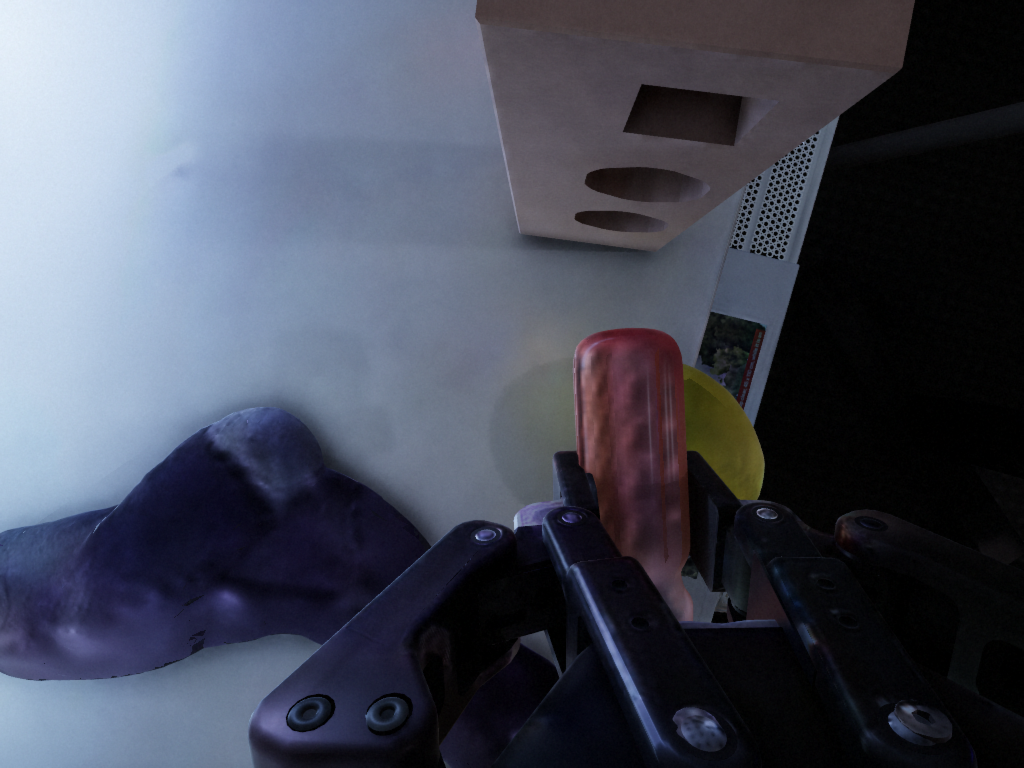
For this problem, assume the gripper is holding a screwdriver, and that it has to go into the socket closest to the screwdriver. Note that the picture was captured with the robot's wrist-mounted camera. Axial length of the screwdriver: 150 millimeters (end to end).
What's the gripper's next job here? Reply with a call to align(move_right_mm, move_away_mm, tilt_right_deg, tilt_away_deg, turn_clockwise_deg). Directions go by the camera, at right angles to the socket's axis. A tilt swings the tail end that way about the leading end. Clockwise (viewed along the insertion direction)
align(-0.3, 7.7, -11, 2, 0)
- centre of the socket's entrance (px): (645, 186)
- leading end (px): (624, 328)
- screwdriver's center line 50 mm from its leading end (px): (633, 515)
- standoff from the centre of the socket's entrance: 39.3 mm
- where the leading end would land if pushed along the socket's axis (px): (647, 178)
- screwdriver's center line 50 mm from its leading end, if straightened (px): (596, 510)
